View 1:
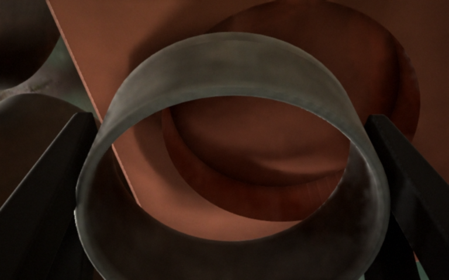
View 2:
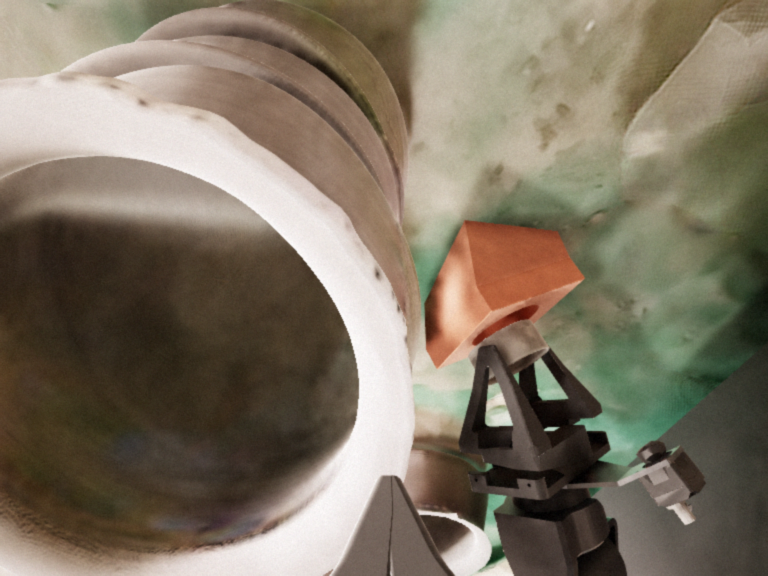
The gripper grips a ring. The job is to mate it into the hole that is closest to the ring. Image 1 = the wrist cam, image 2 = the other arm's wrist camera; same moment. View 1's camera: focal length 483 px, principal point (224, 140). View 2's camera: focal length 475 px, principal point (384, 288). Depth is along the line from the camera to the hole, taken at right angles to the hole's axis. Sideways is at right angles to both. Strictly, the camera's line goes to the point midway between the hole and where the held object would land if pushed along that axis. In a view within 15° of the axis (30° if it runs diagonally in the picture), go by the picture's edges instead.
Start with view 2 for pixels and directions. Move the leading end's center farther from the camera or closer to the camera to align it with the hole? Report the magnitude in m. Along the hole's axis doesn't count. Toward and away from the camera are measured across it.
0.0106 m farther
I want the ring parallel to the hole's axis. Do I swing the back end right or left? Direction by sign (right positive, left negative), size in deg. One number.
-1
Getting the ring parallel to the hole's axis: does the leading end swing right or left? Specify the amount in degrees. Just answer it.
1° right
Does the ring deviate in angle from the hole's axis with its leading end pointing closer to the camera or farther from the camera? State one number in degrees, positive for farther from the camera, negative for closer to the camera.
1
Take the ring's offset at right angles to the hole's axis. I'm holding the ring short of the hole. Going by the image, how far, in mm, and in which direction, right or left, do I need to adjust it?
9.9 mm, right
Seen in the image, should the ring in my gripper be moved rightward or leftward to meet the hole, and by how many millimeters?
Rightward, 9.9 mm
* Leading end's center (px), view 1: (230, 152)
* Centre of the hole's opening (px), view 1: (289, 126)
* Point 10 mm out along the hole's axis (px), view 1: (295, 148)
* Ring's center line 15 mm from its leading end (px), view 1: (231, 192)
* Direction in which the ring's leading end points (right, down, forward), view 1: [0.00, -0.52, 0.85]
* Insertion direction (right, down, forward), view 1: [0.00, -0.54, 0.84]
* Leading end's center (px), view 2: (499, 339)
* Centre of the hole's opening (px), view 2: (505, 325)
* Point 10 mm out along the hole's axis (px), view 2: (511, 336)
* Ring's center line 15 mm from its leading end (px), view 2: (509, 355)
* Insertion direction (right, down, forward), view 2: [-0.44, -0.81, 0.39]
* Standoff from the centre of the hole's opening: 0.0088 m
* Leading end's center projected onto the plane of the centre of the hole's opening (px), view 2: (493, 329)
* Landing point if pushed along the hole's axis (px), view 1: (230, 131)
